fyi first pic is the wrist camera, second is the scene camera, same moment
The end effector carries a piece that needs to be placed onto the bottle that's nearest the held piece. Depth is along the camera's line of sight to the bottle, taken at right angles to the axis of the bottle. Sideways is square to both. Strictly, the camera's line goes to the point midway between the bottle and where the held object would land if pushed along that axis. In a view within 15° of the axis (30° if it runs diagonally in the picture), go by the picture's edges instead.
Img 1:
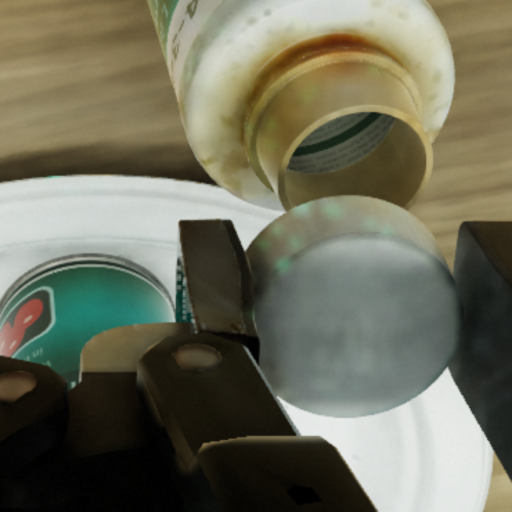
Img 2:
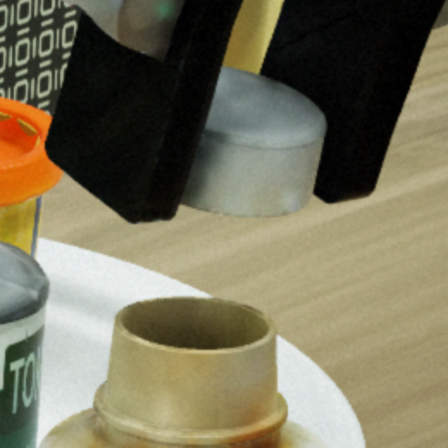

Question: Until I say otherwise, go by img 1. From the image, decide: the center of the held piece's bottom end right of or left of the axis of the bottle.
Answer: left

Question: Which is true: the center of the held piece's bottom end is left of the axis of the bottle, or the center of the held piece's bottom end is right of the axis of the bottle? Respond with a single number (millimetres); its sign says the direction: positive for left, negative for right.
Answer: 8.4

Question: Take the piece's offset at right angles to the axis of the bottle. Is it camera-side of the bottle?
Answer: No.

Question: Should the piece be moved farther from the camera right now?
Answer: No

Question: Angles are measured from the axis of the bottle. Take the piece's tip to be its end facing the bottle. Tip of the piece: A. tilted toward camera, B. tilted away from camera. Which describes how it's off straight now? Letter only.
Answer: B

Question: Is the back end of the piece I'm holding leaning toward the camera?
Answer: Yes.
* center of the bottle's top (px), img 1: [355, 173]
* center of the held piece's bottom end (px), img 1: [337, 288]
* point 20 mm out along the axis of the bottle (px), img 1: [397, 258]
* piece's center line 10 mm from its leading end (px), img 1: [353, 327]
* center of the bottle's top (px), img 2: [195, 322]
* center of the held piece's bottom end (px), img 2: [211, 176]
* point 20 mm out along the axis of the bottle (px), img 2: [204, 183]
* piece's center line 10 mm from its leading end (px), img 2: [228, 110]
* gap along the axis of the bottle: 18.1 mm
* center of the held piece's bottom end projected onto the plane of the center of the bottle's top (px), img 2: [203, 301]
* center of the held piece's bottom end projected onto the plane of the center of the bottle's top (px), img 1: [305, 210]

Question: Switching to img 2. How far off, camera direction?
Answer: 8.7 mm too far from the camera.
